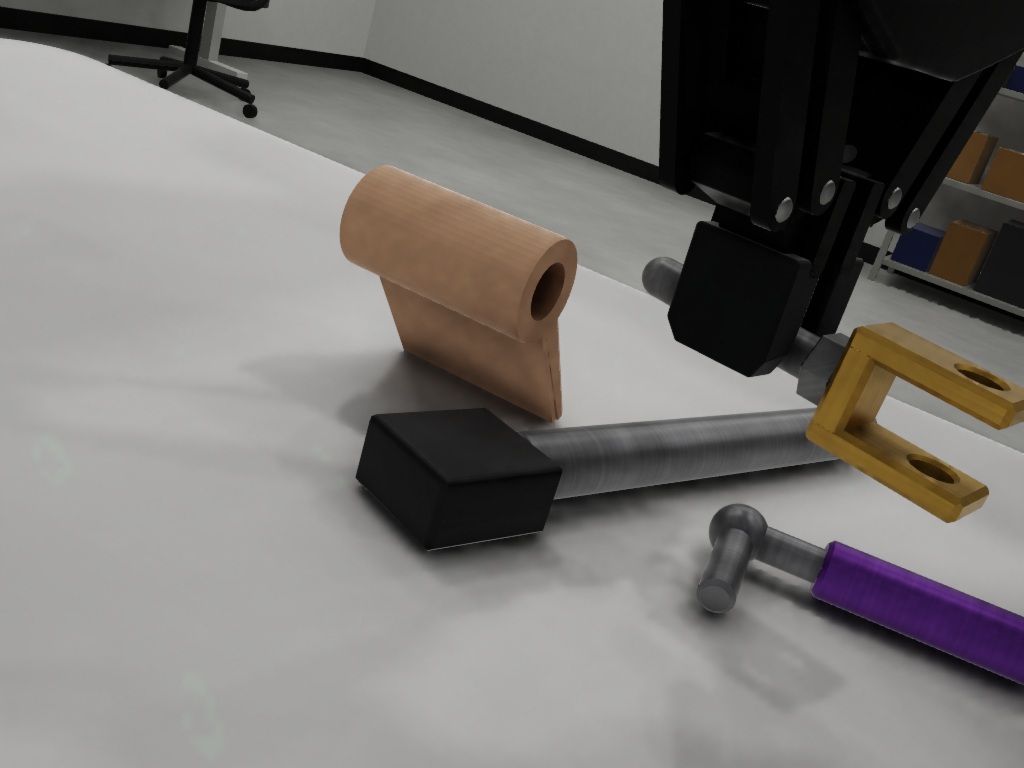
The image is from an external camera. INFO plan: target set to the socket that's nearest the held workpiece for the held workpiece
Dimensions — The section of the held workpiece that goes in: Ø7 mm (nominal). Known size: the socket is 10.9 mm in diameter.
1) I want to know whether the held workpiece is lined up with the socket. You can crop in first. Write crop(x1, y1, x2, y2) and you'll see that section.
crop(420, 110, 730, 420)
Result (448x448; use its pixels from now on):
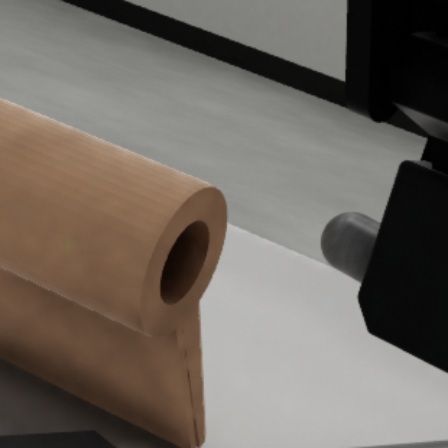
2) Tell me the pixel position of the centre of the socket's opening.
[185, 262]
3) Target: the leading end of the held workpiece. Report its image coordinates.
[328, 229]
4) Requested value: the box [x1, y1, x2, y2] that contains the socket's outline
[159, 220, 209, 304]
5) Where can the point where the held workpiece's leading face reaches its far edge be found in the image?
[339, 235]
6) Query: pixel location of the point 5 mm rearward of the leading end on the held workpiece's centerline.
[361, 247]
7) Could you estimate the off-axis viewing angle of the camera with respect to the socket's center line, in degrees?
66 degrees
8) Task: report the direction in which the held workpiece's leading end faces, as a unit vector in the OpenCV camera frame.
[-0.68, -0.48, 0.56]
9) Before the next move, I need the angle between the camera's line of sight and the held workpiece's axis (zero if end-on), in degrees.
59 degrees
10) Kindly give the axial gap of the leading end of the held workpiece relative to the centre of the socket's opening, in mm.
14.9 mm
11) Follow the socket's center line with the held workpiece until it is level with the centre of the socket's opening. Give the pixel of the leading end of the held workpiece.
[219, 185]
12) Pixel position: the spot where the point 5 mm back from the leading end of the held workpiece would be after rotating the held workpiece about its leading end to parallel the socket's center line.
[366, 245]
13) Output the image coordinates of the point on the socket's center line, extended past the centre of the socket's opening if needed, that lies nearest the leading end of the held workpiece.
[292, 309]
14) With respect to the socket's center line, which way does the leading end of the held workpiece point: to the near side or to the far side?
far side
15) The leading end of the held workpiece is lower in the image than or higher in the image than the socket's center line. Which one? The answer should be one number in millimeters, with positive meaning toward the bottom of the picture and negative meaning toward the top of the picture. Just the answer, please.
-10.2
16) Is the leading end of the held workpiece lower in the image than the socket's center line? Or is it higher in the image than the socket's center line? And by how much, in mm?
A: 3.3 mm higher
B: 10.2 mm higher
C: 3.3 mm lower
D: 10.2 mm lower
B
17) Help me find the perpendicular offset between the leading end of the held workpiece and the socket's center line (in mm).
10.2 mm
